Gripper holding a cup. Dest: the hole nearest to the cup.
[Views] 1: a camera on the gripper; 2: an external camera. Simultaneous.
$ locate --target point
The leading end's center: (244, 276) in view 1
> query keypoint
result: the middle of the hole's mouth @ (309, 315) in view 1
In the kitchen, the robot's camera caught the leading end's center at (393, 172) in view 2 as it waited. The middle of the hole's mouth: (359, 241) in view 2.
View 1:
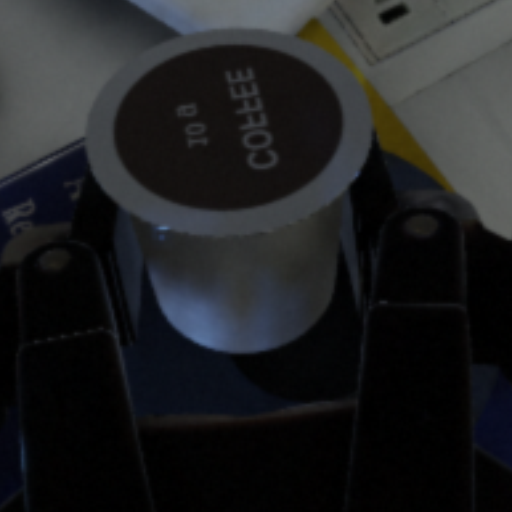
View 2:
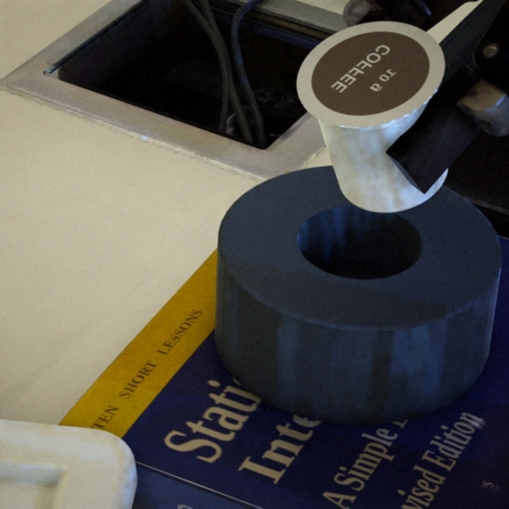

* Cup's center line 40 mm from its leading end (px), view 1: (230, 147)
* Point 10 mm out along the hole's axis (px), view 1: (311, 306)
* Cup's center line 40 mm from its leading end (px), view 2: (373, 87)
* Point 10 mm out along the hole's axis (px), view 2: (361, 218)
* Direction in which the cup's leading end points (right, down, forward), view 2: [0.21, 0.65, 0.73]
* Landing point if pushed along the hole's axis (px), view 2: (384, 264)
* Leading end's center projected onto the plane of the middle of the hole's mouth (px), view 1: (247, 315)

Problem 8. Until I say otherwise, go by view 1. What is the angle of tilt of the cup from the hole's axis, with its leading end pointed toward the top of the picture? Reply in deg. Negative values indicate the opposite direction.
-19

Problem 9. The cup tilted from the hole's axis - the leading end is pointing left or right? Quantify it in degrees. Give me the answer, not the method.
Right, 2 deg

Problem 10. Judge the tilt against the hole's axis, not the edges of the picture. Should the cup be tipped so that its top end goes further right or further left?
right

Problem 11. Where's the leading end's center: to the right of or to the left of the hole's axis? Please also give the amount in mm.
Left, 16 mm

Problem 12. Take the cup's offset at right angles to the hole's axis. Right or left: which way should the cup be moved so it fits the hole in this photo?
right

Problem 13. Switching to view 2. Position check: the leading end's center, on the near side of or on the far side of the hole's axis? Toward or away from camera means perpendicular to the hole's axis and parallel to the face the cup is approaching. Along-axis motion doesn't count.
Near side

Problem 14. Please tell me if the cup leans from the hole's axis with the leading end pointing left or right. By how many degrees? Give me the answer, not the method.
Right, 13 deg

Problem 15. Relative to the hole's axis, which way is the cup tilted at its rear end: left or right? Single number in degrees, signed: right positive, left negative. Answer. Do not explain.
-13
